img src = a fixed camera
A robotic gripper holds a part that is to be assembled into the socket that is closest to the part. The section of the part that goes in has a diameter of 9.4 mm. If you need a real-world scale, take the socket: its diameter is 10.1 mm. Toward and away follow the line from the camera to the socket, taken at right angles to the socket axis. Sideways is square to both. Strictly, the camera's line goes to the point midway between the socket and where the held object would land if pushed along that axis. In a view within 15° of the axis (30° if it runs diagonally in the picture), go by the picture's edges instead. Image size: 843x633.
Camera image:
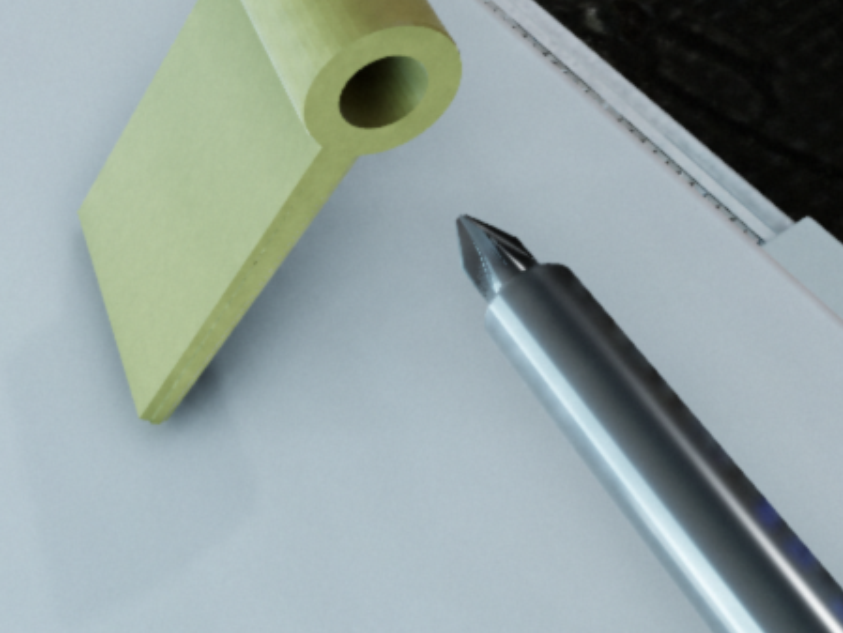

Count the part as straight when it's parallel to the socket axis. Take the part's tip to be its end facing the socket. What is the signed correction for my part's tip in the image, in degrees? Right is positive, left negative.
7°

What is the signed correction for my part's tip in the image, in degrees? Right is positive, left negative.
7°

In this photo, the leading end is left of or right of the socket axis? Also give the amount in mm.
0 mm

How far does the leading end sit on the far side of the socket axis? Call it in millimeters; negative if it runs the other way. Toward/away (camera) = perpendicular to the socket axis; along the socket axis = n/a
-1

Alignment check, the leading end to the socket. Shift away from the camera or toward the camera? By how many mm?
Away, 1 mm
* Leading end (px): (460, 217)
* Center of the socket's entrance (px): (383, 92)
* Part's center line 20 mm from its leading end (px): (585, 373)
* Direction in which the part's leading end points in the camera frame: [-0.44, -0.55, 0.71]
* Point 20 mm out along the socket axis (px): (462, 231)
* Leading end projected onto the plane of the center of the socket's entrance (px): (385, 86)
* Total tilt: 7°
